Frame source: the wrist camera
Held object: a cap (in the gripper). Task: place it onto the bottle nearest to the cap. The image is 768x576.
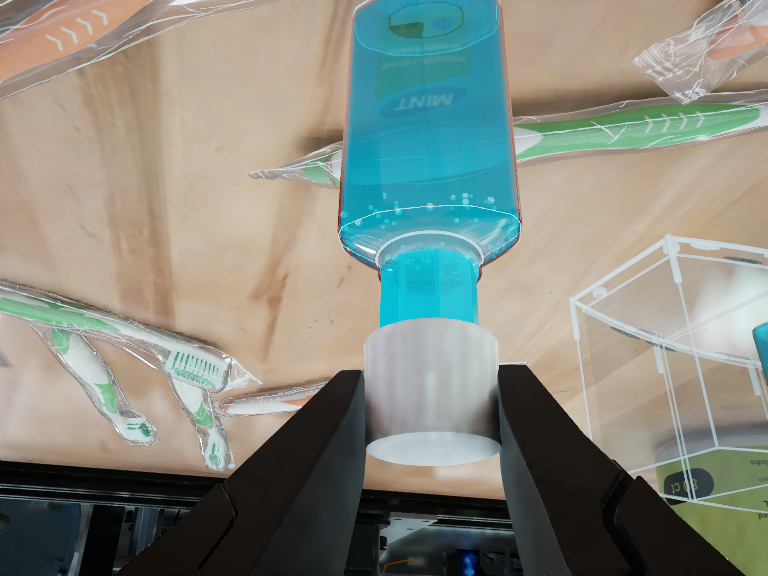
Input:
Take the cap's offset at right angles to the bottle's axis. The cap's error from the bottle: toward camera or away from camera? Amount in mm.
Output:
Toward camera, 2 mm.
